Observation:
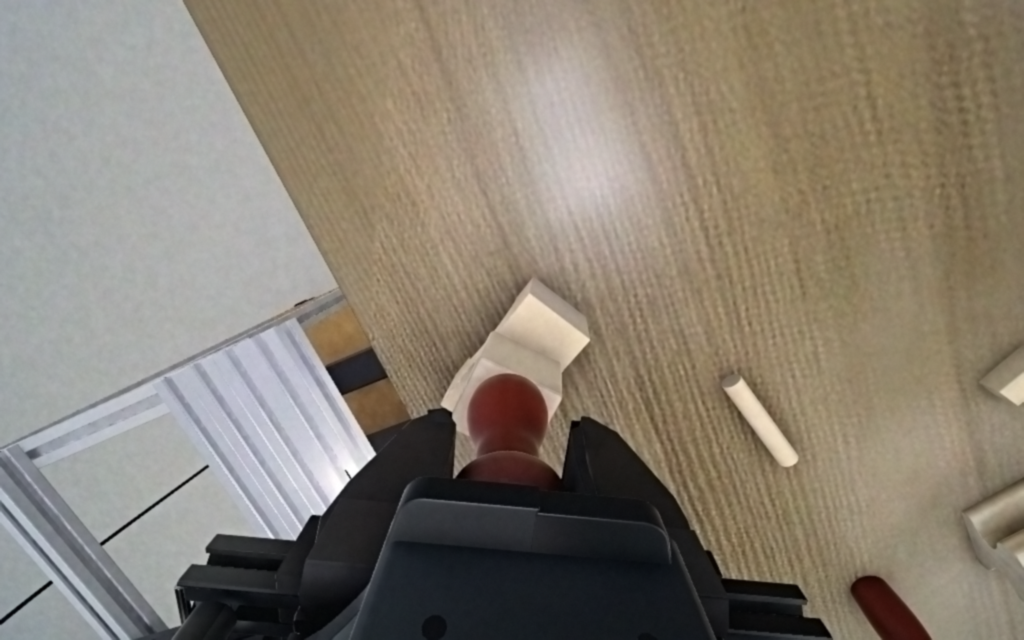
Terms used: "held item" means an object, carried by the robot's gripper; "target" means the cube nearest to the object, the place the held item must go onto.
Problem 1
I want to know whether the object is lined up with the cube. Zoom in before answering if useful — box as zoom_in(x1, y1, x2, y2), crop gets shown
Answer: zoom_in(400, 290, 630, 520)
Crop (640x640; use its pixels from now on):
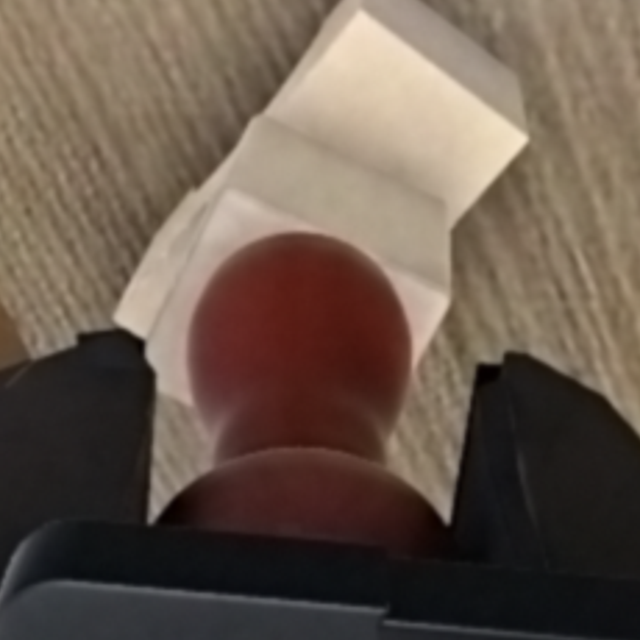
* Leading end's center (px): (299, 323)
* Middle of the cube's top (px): (289, 342)
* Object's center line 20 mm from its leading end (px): (299, 422)
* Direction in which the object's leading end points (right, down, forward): [-0.01, -0.31, 0.95]
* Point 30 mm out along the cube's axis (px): (252, 498)
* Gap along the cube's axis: 3.1 mm
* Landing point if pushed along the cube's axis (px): (301, 310)

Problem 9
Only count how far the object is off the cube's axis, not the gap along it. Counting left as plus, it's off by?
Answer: -0.6 mm

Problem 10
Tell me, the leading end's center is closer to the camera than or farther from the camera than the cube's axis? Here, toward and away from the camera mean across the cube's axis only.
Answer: Closer

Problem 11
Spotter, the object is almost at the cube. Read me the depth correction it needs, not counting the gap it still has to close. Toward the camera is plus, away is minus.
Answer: -4.5 mm

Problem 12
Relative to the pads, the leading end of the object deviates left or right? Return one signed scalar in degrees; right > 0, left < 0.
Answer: -2
